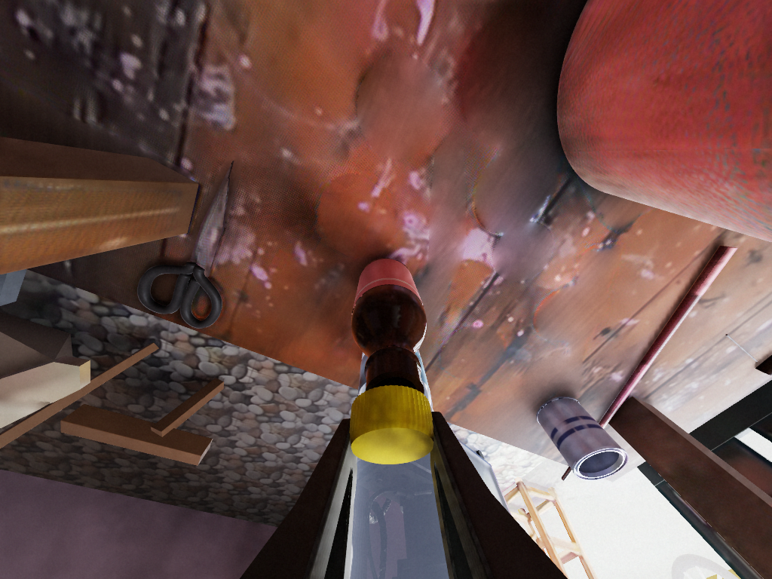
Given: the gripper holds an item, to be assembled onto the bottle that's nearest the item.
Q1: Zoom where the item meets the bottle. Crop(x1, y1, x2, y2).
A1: crop(330, 370, 440, 480)
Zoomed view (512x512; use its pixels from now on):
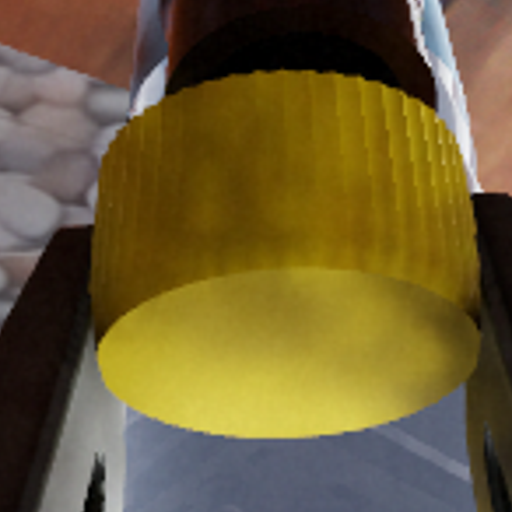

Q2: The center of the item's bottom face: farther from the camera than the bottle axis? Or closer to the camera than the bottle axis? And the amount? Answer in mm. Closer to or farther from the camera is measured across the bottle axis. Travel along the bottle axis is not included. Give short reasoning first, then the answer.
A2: Leading end at [281, 176], bottle at [300, 111]
Gap along the axis ≈ 6.2 mm
Pushed straight on, it lands at [278, 117]
Its miss has a component of 4.2 px farther from the camera
Scale that way ≈ 8.02 px/mm
Offset = 4.2 / 8.02 = 0.5 mm
=> Farther, 0.5 mm

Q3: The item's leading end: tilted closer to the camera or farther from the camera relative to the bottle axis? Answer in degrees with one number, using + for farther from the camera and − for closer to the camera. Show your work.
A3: If it were straight, the item would be seen about 51° from end-on
It's seen about 62° from end-on
Its tail end leans 62 - 51 = 11° farther from the camera, so its leading end points closer to the camera
=> -11

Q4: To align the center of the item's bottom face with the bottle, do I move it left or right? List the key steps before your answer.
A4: Leading end at [281, 176], bottle at [300, 111]
Gap along the axis ≈ 6.2 mm
Pushed straight on, it lands at [278, 117]
Its miss has a component of 22.6 px left
Scale that way ≈ 10.94 px/mm
Offset = 22.6 / 10.94 = 2.1 mm
=> Right

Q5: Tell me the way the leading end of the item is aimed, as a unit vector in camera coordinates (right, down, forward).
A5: [-0.03, -0.56, 0.83]

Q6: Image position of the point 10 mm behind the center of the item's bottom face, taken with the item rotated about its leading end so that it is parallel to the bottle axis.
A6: [288, 289]
